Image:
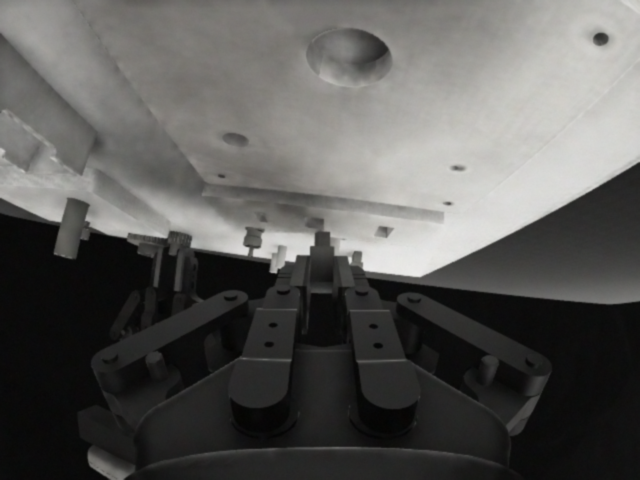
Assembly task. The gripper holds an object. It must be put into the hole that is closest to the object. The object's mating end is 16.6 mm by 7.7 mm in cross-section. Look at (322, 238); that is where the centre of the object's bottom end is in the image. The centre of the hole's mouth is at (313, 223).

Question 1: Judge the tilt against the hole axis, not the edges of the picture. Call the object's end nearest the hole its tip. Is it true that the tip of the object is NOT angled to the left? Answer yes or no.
no
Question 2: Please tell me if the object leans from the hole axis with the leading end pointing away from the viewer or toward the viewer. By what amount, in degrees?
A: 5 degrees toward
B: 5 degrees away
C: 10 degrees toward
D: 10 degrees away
D
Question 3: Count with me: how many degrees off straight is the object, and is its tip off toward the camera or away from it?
10 degrees, away from the camera.
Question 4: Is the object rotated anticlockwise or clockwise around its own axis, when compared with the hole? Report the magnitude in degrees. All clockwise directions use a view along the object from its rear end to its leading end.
0 degrees
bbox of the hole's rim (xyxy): [303, 217, 323, 229]
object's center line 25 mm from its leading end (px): (321, 284)
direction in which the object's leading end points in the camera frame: [0.02, -0.92, 0.40]
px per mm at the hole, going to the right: 1.9
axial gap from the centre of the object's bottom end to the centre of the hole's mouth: 7.3 mm
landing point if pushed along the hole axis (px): (323, 224)
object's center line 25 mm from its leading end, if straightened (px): (315, 285)
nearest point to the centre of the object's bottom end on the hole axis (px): (311, 236)
